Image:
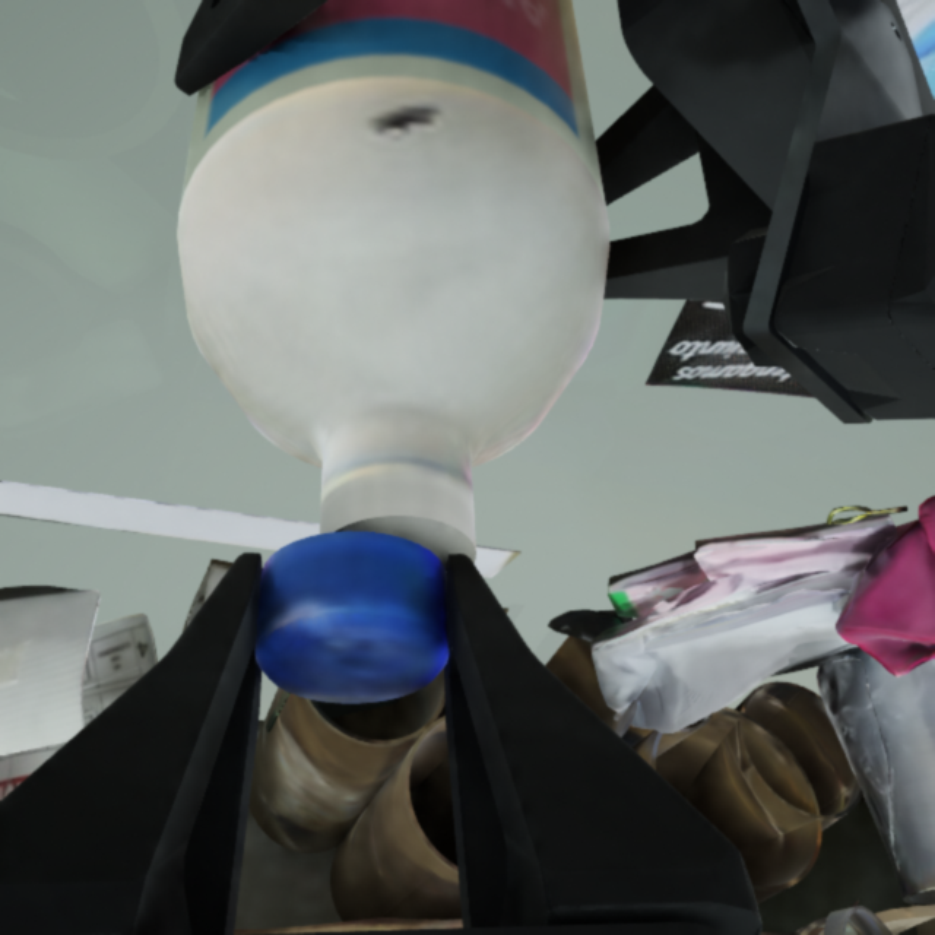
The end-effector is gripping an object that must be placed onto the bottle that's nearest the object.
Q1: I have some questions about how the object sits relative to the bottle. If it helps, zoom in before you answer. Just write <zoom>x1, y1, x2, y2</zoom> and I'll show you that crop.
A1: <zoom>220, 400, 620, 800</zoom>
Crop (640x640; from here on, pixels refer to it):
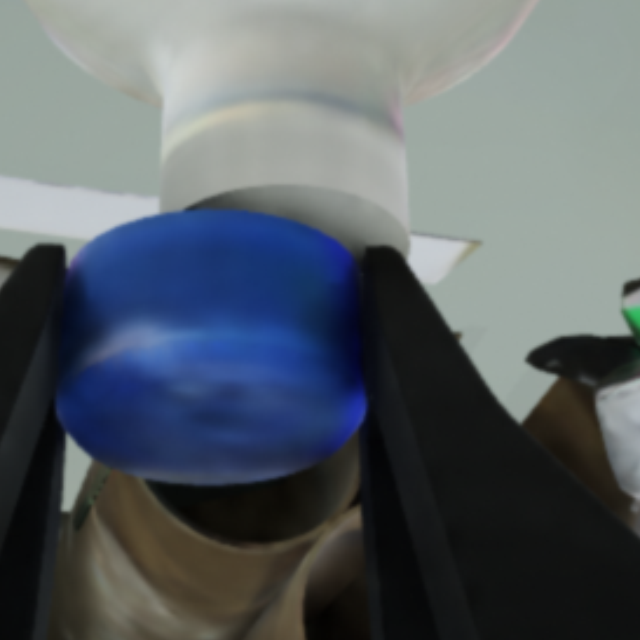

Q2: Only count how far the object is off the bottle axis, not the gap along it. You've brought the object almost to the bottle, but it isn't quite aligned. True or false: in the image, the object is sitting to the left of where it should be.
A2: True

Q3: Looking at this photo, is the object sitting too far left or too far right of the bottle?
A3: It's sitting too far left.

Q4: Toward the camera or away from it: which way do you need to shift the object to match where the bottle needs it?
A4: Toward

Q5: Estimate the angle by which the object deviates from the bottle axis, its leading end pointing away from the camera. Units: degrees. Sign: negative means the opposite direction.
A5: 0.0

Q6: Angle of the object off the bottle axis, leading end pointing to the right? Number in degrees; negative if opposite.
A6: 0.1

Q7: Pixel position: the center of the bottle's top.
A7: (284, 251)

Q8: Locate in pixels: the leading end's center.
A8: (215, 285)

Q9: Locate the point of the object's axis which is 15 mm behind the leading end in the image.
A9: (211, 429)

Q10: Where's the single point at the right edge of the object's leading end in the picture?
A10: (362, 285)

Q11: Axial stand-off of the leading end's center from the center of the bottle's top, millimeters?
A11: 2.1 mm

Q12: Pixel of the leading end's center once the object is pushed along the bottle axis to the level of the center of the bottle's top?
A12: (215, 266)
